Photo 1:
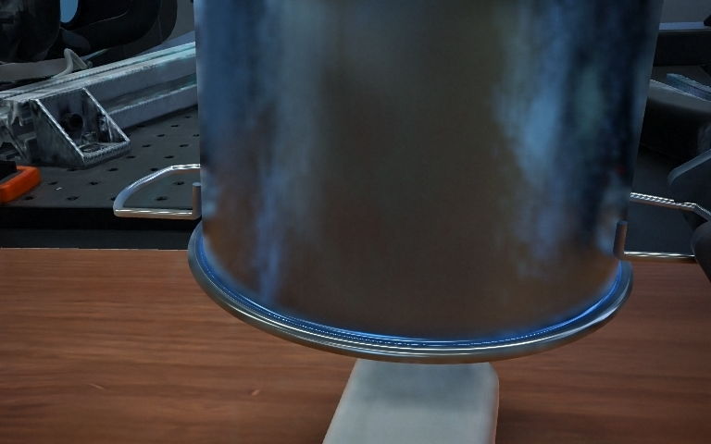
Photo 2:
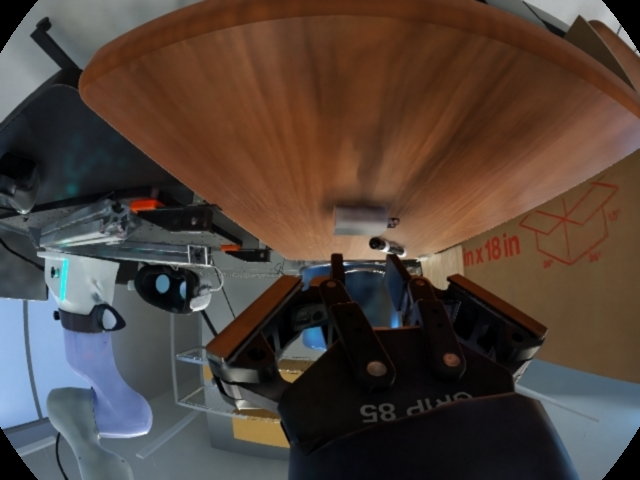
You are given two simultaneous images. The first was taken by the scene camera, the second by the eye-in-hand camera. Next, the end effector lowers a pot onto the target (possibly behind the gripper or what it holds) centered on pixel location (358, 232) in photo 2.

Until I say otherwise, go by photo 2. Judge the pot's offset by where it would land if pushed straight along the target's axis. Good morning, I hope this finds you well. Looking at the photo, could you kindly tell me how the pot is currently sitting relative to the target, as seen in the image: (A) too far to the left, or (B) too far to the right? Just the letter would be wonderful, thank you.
A
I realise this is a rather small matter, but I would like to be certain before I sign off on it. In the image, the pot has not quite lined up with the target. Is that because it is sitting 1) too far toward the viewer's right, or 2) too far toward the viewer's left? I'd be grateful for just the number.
2
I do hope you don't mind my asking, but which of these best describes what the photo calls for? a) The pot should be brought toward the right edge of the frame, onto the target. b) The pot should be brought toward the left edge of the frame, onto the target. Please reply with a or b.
a
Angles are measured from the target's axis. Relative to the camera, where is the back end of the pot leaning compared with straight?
Toward the camera
